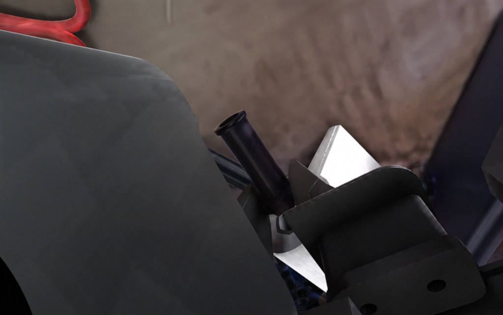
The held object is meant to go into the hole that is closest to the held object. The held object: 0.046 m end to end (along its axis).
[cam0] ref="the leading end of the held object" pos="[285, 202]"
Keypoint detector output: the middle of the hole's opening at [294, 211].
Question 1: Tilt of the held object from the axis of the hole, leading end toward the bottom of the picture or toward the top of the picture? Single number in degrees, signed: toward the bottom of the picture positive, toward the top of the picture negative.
+14.4
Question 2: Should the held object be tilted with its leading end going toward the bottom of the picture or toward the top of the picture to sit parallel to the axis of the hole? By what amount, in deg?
14.4 degrees up
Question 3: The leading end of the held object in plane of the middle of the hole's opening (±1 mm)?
No
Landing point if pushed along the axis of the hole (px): [300, 213]
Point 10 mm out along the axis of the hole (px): [279, 200]
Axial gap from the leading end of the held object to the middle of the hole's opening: 9.8 mm
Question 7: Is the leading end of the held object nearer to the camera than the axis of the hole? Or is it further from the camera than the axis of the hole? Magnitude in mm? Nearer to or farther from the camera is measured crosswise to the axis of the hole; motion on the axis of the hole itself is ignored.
4.9 mm nearer
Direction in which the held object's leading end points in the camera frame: [0.54, 0.78, 0.31]
